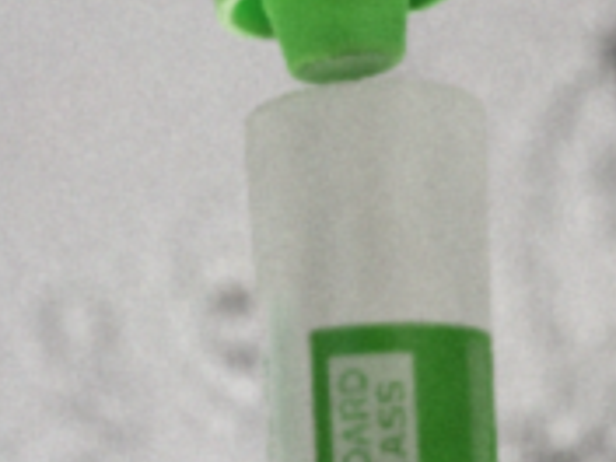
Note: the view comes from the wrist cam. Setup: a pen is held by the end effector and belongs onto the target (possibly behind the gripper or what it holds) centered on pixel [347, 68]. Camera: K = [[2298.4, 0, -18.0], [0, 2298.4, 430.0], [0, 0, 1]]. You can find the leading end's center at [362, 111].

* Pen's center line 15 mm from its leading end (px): [372, 302]
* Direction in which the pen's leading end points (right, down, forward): [-0.02, -0.99, 0.15]
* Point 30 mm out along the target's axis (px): [401, 458]
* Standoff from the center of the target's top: 2.8 mm
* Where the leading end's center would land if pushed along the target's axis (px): [358, 76]
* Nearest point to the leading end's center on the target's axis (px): [352, 104]
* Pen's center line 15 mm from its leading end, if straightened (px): [389, 302]

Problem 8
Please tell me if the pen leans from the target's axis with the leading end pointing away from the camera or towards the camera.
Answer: Away

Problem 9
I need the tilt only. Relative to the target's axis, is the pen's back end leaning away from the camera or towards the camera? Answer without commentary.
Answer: Towards

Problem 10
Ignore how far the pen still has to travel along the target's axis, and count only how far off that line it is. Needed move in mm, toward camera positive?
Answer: 2.7 mm

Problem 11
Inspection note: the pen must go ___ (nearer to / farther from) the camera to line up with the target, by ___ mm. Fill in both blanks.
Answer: Nearer to, 2.7 mm

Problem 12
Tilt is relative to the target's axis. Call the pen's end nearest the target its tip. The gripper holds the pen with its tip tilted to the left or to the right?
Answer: The tip is tilted to the right.

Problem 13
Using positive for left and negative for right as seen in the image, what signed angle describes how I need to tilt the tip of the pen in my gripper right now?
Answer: 5°
